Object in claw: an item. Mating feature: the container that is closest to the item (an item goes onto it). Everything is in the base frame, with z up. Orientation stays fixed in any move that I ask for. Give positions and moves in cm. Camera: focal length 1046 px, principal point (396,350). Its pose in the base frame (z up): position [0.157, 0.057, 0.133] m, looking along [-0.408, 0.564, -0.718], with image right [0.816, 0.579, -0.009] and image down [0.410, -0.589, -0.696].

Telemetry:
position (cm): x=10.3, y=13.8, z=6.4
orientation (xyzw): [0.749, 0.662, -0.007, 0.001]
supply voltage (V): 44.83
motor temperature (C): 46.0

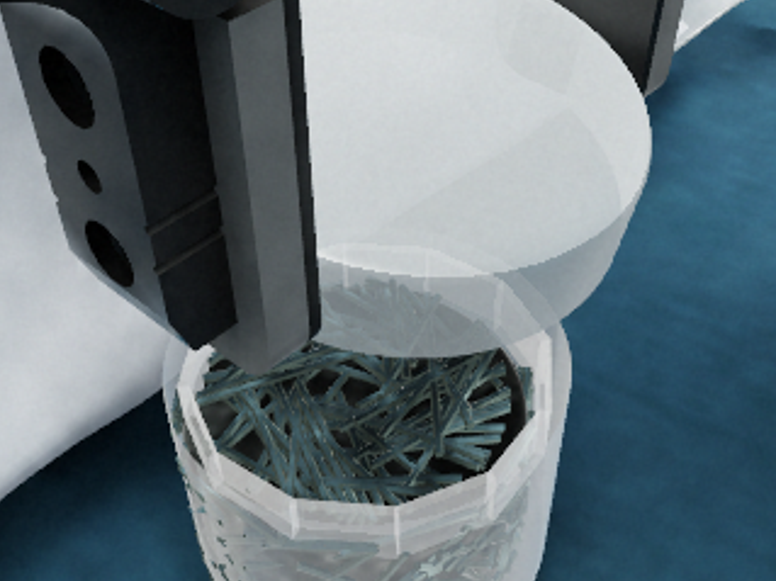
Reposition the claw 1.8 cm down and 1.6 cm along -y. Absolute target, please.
x=10.3, y=12.2, z=4.6
